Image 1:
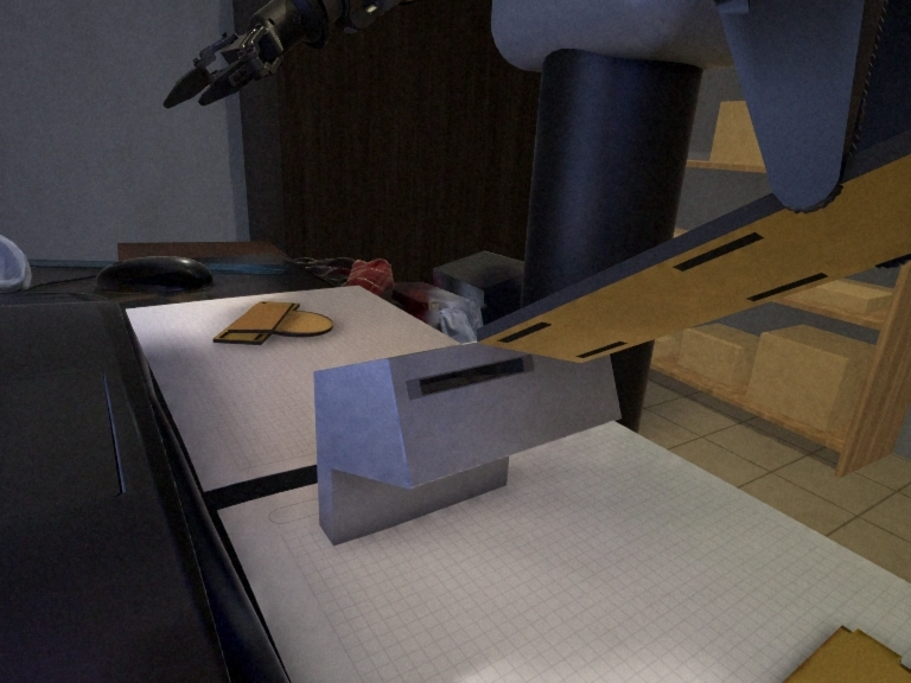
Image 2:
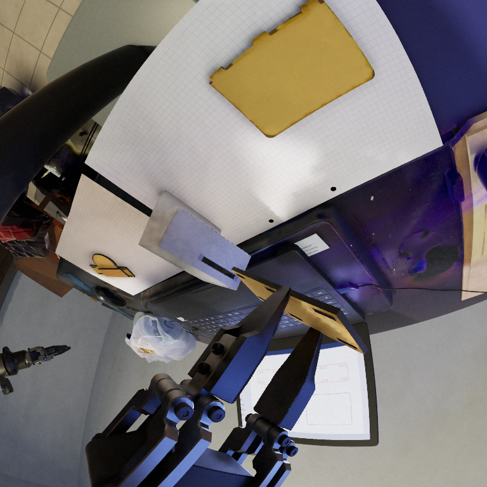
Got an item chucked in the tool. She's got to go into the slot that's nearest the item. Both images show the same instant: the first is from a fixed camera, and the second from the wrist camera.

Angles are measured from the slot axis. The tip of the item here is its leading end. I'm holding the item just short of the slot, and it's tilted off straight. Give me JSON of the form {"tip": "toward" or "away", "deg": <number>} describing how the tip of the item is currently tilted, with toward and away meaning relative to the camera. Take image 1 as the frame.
{"tip": "toward", "deg": 9}
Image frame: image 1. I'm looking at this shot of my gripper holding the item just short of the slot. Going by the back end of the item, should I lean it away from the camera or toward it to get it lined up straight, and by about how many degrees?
Toward the camera, 9°
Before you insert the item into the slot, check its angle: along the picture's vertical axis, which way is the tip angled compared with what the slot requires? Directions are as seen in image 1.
Down
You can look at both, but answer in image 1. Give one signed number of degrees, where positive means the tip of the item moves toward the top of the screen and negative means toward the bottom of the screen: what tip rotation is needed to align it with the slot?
10
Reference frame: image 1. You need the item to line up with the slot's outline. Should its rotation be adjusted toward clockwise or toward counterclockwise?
It should be adjusted toward counterclockwise.
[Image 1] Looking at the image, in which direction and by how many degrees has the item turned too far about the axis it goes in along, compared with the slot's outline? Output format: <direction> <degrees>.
clockwise 16
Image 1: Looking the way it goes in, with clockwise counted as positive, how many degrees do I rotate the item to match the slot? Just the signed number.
-16
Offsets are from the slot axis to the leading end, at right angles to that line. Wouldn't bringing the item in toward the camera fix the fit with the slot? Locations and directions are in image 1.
No
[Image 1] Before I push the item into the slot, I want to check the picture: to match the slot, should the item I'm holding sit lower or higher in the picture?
lower
